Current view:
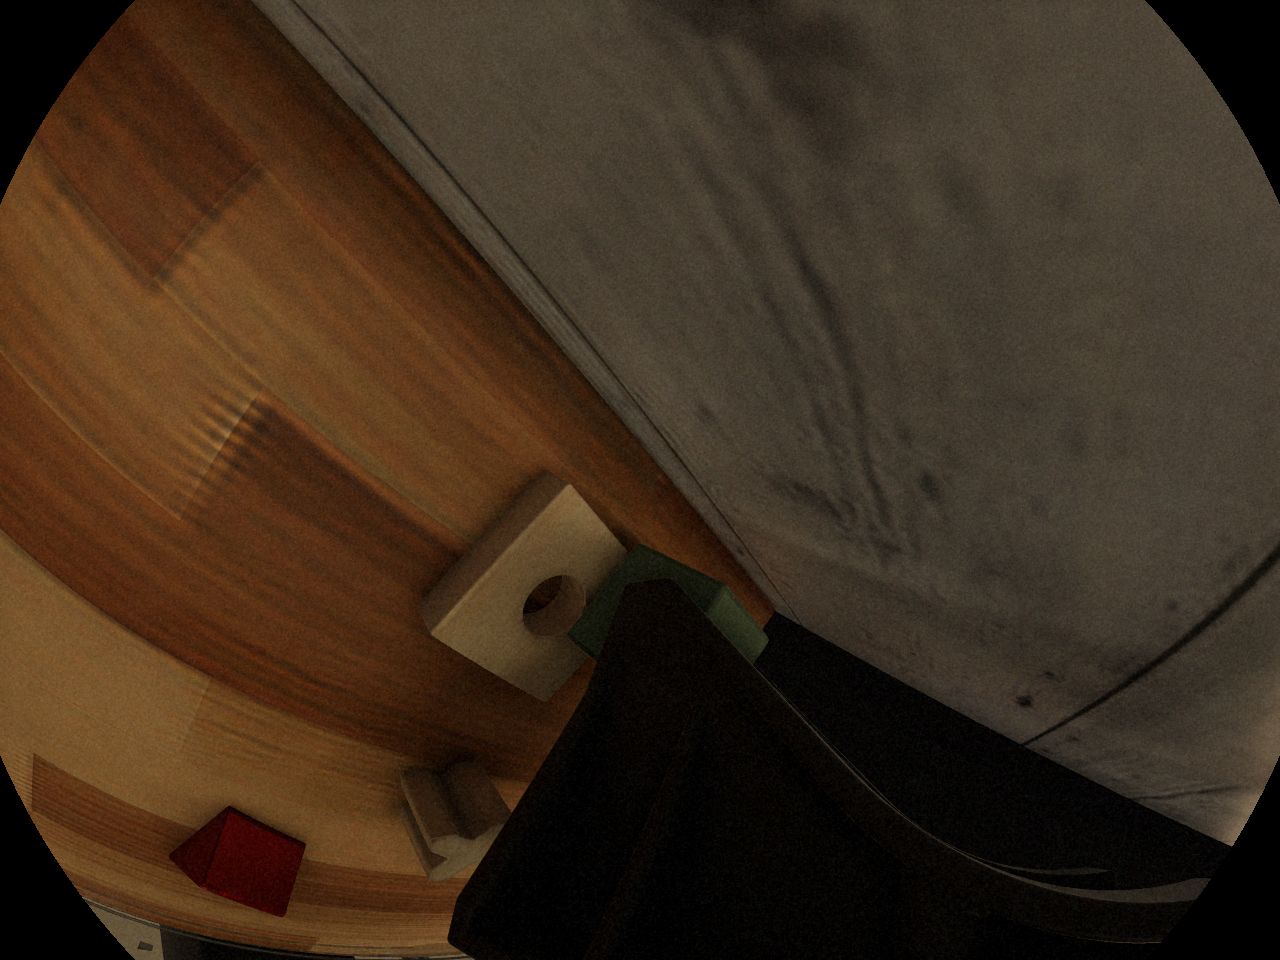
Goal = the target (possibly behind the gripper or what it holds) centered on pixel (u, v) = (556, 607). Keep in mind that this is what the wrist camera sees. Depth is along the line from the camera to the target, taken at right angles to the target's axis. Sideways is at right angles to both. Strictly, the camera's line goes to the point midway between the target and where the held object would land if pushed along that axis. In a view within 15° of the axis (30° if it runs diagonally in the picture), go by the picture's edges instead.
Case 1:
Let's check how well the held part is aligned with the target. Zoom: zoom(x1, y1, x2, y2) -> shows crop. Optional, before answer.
zoom(290, 380, 840, 930)
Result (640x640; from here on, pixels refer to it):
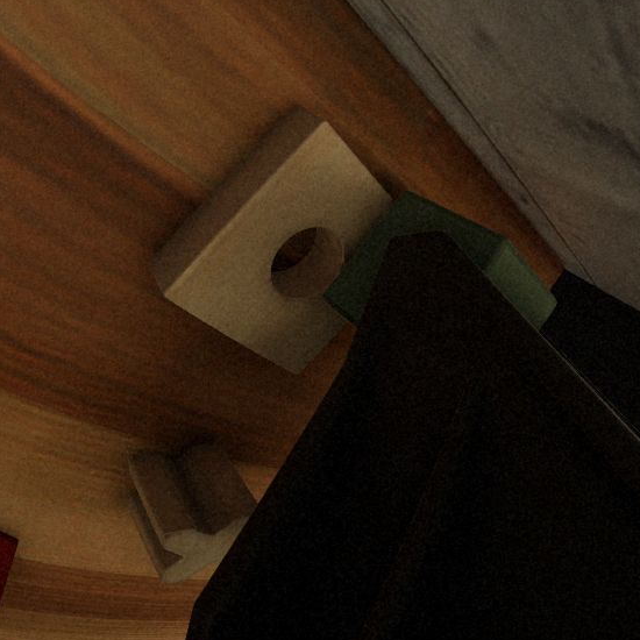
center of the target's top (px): (309, 264)
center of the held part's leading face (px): (398, 273)
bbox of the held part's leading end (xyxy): [317, 186, 466, 347]
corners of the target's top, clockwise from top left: (325, 119), (426, 235), (300, 376), (162, 297)
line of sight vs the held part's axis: 46.6°
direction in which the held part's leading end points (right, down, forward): [-0.61, -0.20, 0.76]
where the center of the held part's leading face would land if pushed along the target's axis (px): (392, 267)
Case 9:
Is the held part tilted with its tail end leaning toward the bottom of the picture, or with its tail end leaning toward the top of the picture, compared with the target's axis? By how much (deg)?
up, 3.2°
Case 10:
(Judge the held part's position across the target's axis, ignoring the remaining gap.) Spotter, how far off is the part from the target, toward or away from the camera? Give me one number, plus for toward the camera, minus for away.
-20 mm
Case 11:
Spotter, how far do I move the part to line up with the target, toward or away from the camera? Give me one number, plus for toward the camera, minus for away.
+20 mm
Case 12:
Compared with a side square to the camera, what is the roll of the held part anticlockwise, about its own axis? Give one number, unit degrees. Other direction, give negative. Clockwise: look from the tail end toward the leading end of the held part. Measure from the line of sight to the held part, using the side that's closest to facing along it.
-4.5
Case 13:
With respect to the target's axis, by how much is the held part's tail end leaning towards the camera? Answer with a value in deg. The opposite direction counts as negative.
4.2
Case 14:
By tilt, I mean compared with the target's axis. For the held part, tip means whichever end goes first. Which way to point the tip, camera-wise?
Toward the camera.
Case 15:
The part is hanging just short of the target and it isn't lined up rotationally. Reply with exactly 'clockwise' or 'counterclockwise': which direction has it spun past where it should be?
counterclockwise
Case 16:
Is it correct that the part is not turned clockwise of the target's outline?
Yes
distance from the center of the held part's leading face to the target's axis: 23 mm
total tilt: 5.3°
